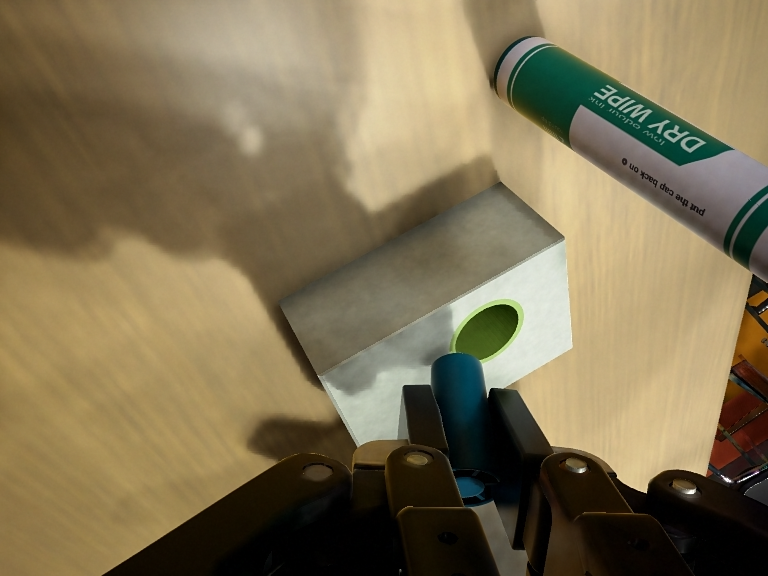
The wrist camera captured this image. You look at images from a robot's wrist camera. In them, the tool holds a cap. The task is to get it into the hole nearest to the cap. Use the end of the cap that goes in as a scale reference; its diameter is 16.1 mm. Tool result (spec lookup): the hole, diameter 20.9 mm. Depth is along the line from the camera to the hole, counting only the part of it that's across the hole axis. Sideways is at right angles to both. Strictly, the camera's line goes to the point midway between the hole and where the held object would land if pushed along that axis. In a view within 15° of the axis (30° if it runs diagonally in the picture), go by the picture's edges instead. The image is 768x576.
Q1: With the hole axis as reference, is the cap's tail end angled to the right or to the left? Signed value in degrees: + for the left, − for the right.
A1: +25

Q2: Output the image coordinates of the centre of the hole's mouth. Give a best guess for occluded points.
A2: (487, 333)

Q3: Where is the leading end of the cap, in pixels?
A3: (456, 368)

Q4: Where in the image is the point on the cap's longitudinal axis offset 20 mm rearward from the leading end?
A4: (460, 432)

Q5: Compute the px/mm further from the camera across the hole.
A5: 2.0

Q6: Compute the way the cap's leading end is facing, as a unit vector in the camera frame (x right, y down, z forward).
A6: [0.03, -0.70, 0.72]

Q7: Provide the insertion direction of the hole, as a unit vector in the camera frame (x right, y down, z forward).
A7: [-0.43, -0.59, 0.68]

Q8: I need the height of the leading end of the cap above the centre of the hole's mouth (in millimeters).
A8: 7.5

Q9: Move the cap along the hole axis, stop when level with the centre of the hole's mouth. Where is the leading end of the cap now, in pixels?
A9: (442, 350)

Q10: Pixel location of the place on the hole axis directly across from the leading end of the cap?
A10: (502, 351)

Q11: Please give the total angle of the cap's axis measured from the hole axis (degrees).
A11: 27
